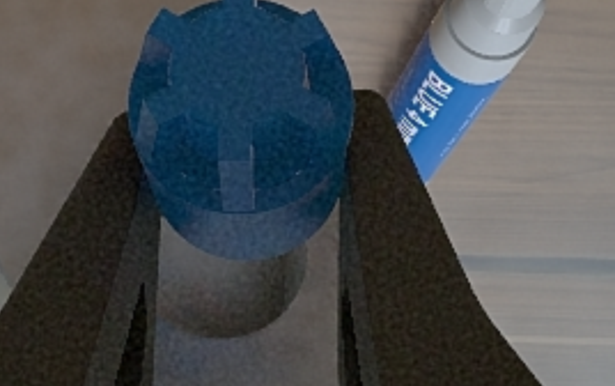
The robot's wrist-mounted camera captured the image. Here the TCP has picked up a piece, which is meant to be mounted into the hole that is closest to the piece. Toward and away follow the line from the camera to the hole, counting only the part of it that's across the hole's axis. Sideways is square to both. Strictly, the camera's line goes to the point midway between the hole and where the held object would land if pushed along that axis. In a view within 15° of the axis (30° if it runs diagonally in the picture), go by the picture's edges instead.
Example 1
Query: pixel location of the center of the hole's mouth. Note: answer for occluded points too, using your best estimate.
[217, 248]
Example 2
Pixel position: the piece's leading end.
[246, 166]
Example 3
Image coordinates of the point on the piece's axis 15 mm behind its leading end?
[242, 119]
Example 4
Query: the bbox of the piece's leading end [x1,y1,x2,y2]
[149, 74, 344, 262]
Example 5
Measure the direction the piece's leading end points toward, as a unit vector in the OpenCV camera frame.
[0.05, 0.32, 0.95]
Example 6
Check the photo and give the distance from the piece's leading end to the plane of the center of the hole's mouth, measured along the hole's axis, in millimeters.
27.6
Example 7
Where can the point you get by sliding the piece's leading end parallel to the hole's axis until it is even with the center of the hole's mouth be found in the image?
[215, 246]
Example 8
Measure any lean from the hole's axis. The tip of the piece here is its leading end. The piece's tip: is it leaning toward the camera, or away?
away
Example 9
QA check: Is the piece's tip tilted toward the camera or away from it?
The tip is tilted 6° away from the camera.
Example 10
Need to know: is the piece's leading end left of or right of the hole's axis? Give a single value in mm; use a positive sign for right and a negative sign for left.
-0.3
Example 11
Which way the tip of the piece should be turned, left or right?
It should be turned to the left.
